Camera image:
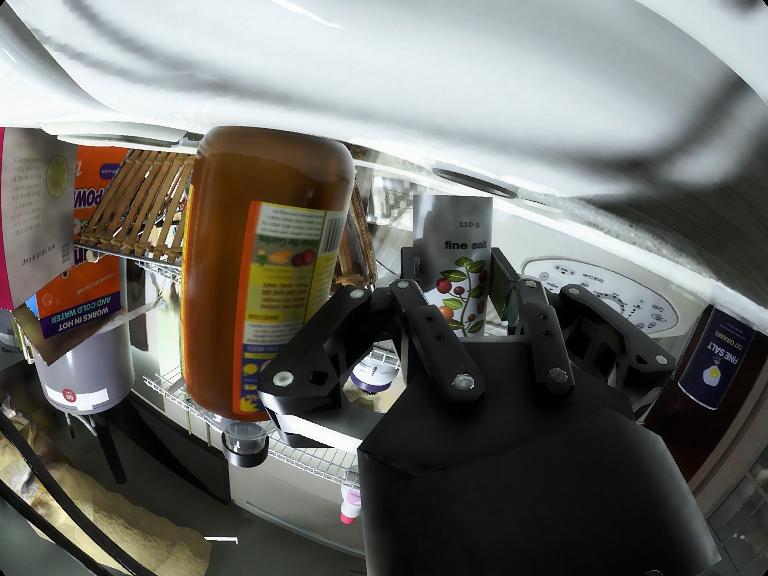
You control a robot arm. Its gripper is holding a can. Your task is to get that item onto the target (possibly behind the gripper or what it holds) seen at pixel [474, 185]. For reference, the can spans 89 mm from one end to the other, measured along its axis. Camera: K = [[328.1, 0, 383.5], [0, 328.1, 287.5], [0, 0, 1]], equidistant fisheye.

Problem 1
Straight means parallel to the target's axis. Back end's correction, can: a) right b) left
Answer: b
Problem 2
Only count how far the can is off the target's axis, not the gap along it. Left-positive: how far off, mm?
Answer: 8.1 mm
